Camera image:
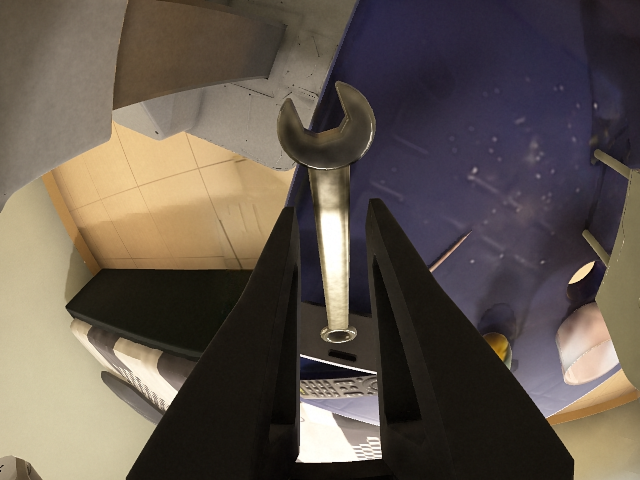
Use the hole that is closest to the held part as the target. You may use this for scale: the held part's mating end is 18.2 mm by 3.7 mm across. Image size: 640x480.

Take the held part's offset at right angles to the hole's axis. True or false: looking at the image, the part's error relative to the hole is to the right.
False

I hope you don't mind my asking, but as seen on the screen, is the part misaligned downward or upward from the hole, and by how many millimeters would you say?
Upward, 4.8 mm

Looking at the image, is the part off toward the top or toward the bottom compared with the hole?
It's off toward the top of the image.

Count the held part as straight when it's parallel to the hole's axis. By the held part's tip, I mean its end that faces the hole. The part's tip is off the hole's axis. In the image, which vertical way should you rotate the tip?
Up

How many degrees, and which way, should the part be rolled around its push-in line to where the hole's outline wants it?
17° clockwise.

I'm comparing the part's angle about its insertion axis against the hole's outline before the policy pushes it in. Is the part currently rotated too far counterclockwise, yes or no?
Yes.

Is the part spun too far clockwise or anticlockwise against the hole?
anticlockwise
